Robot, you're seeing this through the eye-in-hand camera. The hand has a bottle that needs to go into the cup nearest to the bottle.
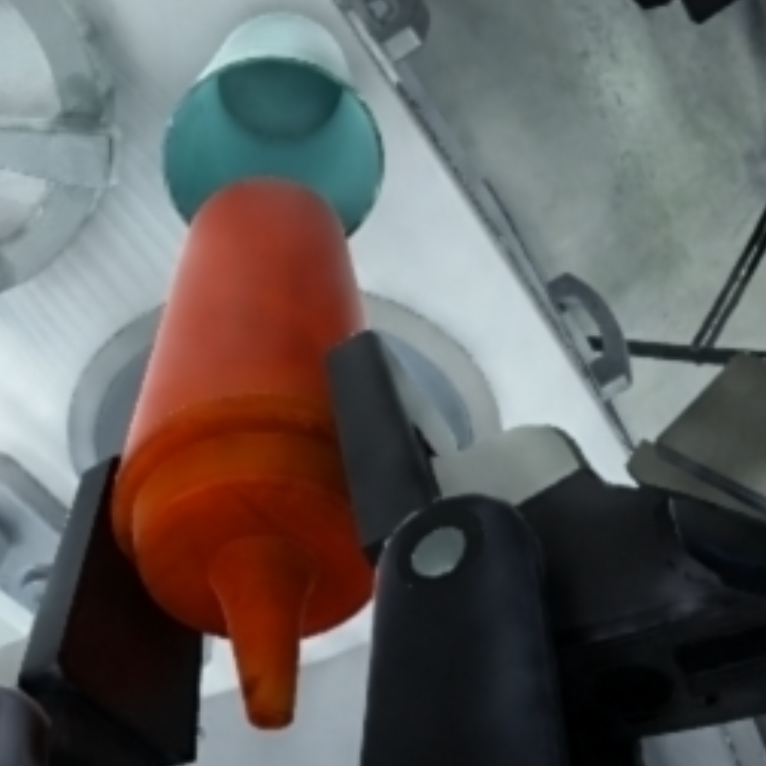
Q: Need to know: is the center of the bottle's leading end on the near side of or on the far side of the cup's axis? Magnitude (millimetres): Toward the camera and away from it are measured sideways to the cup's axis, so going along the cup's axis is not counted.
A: 17.0 mm to the far side
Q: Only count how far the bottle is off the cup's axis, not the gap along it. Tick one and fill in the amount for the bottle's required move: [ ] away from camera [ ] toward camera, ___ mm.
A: Toward camera, 17.0 mm
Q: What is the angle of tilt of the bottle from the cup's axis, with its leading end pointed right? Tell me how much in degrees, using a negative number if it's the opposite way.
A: -1.4
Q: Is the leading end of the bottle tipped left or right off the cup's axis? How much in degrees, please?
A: 1.4° left
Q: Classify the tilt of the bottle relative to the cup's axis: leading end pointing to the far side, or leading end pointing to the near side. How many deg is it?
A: 6.1° to the far side
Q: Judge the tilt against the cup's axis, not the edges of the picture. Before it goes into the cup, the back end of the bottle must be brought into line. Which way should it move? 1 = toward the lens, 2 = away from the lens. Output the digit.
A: 2
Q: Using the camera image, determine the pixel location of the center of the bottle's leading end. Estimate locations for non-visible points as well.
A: (266, 252)
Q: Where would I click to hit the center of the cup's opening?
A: (272, 166)
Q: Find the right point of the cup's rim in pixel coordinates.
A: (379, 177)
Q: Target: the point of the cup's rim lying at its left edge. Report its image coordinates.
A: (165, 156)
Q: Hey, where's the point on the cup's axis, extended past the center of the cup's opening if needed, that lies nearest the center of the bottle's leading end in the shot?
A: (270, 178)
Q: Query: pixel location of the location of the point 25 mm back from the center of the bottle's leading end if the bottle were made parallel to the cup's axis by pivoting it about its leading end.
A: (260, 317)
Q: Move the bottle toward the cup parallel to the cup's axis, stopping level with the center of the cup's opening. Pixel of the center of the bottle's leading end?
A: (267, 239)
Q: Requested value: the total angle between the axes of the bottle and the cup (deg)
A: 6.3
